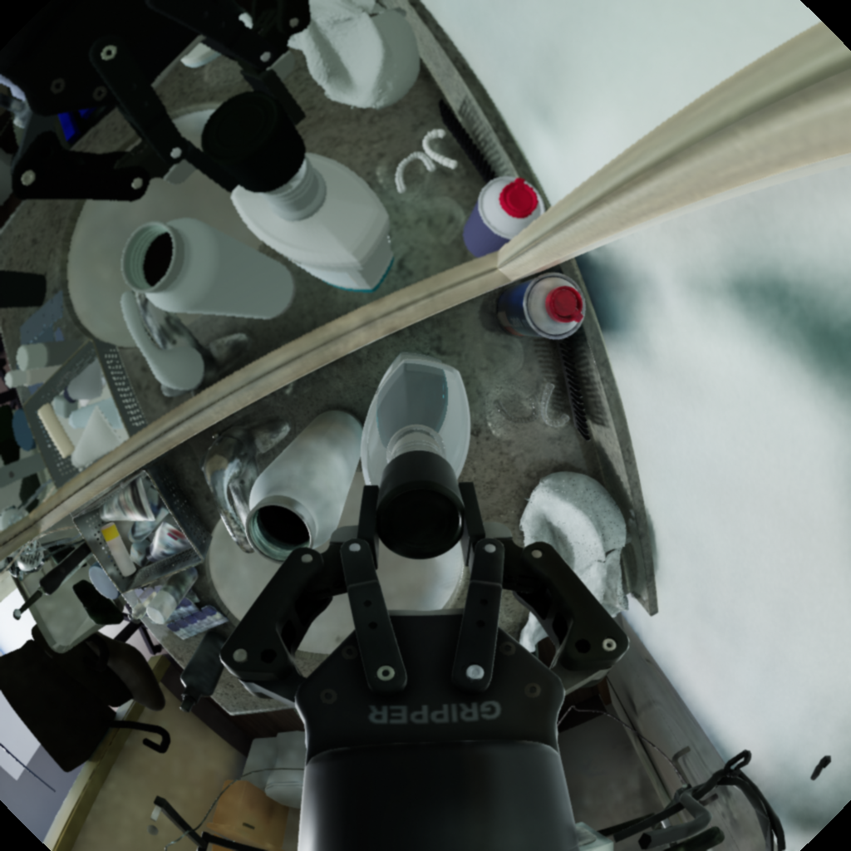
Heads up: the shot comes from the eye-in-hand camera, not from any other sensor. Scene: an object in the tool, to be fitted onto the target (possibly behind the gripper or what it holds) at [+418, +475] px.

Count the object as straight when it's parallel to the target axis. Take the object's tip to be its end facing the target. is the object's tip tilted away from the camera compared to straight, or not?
no
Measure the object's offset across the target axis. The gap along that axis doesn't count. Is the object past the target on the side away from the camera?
No
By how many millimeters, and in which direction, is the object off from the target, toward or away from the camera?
2.4 mm toward the camera
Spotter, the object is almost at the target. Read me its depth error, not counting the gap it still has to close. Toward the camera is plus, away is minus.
+2.4 mm
